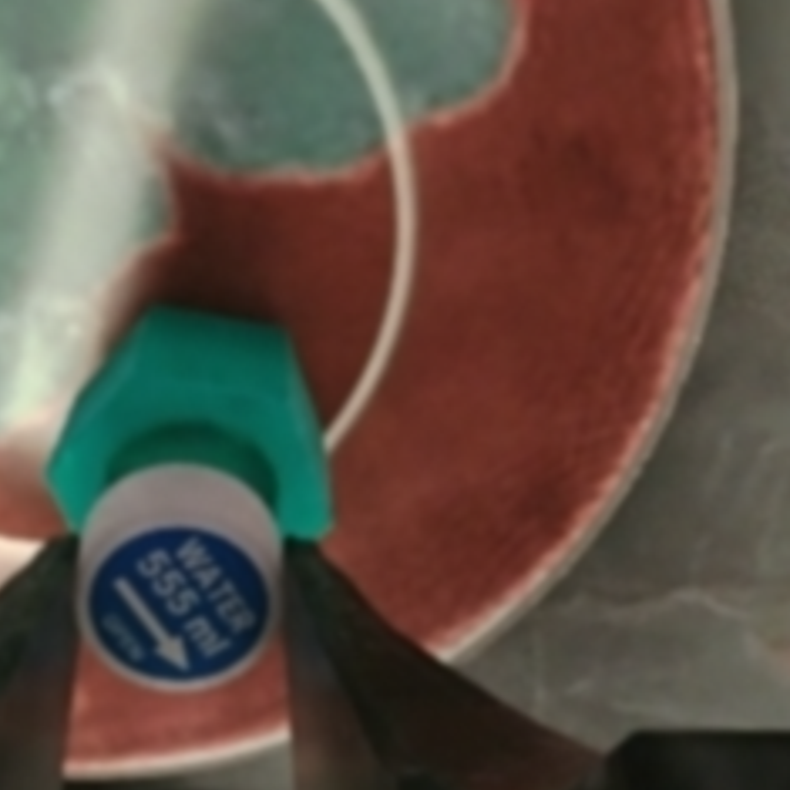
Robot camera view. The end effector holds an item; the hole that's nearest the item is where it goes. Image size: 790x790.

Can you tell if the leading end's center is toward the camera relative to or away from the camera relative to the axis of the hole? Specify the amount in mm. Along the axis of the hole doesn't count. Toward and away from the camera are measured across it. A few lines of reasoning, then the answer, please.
Leading end at (180, 555), hole at (188, 500)
Gap along the axis ≈ 18.4 mm
Pushed straight in, it lands at (189, 493)
Its miss has a component of 7.8 px toward the camera
Scale that way ≈ 5.09 px/mm
Offset = 7.8 / 5.09 = 1.5 mm
So: Toward, 1.5 mm
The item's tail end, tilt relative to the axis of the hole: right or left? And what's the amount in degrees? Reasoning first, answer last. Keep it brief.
Leading end at (180, 555)
10 mm back along its center line: (179, 589)
If it were straight, that would be at (174, 595)
The difference has a component of 3.8 px right
At about 7.05 px/mm, that's 3.8 / 7.05 = 0.5 mm
Its tail end leans asin(0.5 / 10) = 3° that way, so its leading end points left
So: Right, 3°
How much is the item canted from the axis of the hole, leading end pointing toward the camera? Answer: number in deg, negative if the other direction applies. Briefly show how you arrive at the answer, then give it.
If it were straight, the item would be seen about 35° from end-on
It's seen about 29° from end-on
Its tail end leans 35 - 29 = 6° toward the camera, so its leading end points away from the camera
So: -6
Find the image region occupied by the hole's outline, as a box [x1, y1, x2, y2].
[97, 418, 280, 575]
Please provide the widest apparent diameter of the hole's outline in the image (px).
184 px
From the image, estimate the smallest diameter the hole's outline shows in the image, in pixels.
156 px
